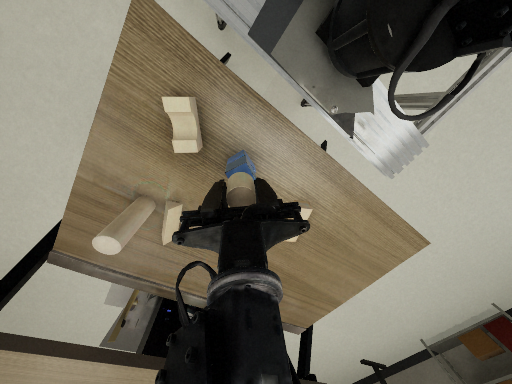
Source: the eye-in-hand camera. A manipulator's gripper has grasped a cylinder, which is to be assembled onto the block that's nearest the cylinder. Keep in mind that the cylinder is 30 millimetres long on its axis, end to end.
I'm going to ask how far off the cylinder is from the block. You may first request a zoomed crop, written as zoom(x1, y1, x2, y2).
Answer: zoom(180, 140, 280, 240)
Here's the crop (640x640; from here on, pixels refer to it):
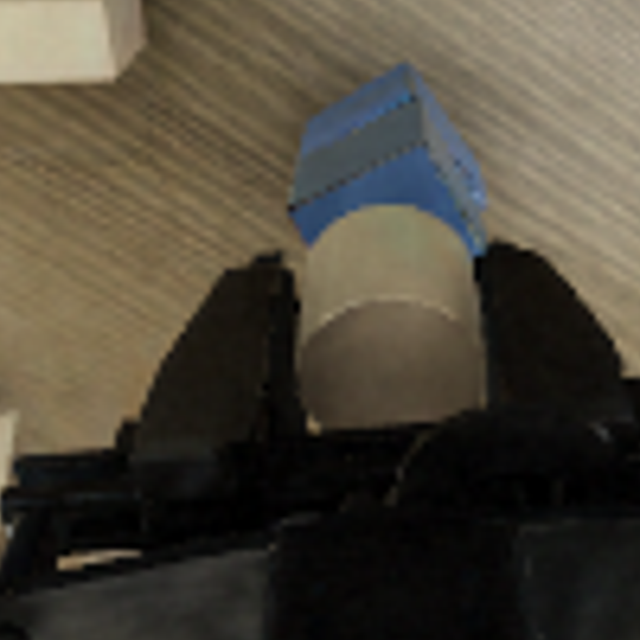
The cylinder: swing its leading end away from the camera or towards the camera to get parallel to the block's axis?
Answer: away
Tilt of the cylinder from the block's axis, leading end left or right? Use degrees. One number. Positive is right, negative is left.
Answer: 0.0
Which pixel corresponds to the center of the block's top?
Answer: x=390, y=242
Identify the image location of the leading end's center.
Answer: x=390, y=279
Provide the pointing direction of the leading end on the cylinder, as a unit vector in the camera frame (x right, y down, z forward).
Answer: [-0.09, -0.55, 0.83]
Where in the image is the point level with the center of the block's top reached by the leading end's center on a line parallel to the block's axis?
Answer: x=389, y=244
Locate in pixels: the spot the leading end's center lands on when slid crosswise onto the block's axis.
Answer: x=391, y=277
